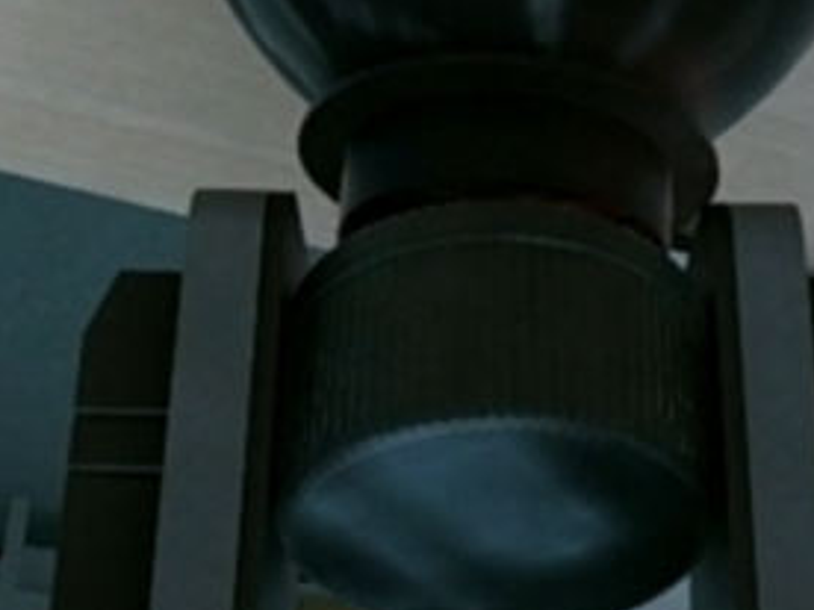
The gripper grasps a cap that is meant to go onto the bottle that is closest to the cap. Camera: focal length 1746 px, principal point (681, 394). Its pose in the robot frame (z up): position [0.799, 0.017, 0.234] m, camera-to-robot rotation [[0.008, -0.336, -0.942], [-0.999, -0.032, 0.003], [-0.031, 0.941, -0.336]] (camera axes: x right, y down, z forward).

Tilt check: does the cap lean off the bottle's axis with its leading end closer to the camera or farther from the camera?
farther
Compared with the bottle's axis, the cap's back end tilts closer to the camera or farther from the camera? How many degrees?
closer, 16°
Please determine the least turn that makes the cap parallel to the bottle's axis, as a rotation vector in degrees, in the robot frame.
[-5, -16, 0]
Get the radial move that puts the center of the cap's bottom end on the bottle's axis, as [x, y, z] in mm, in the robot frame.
[0.2, 0.1, 0.0]
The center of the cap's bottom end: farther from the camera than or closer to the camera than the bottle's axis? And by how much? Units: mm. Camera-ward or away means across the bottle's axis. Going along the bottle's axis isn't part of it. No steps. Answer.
0 mm
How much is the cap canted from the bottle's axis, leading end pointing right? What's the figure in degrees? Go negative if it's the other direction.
-3
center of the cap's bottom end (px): (500, 338)
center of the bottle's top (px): (510, 172)
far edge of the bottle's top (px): (504, 257)
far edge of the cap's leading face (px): (494, 452)
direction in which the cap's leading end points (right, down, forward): [-0.06, -0.82, 0.58]
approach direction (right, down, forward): [0.03, -0.94, 0.34]
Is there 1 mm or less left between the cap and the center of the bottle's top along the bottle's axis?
no
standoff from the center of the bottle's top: 14 mm
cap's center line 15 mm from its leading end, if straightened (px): (486, 534)
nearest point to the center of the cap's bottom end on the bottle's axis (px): (498, 336)
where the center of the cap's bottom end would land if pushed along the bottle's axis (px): (511, 173)
